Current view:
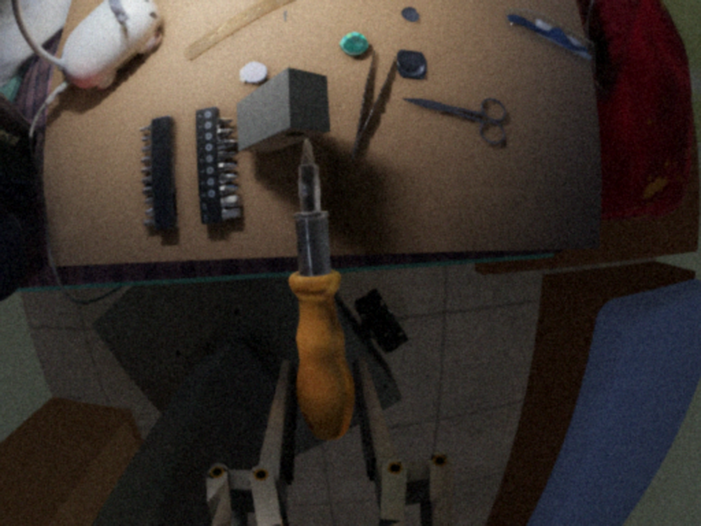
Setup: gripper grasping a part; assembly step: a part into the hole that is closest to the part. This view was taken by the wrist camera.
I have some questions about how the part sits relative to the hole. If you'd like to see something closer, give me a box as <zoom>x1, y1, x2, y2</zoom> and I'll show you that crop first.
<zoom>240, 80, 380, 220</zoom>
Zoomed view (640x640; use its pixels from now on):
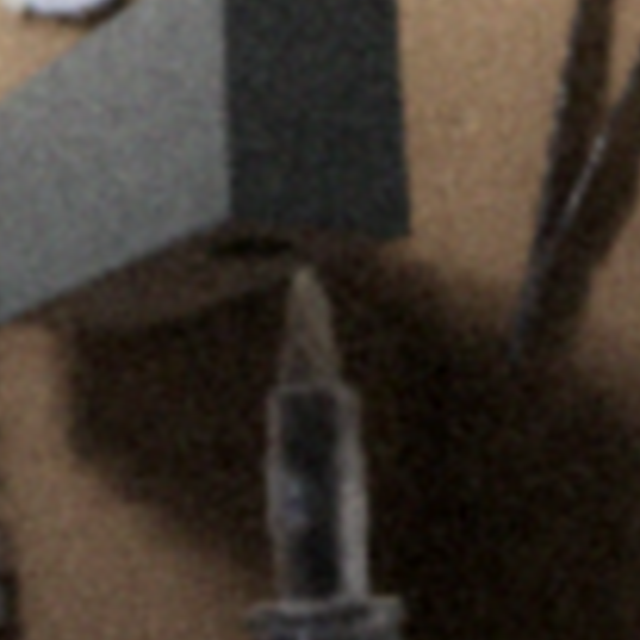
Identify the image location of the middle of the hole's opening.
[249, 249]
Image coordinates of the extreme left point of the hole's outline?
[203, 253]
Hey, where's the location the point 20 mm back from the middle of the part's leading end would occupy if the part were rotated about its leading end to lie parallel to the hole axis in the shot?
[316, 441]
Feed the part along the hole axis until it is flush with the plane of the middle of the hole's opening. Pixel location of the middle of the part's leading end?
[301, 206]
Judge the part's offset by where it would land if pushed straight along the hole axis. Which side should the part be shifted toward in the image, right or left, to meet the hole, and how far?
Left, 6.5 mm
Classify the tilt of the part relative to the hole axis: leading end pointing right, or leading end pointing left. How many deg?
1 deg right
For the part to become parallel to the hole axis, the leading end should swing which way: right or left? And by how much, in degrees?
1 deg left
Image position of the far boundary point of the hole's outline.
[251, 259]
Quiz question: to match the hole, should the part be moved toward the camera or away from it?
Away from it
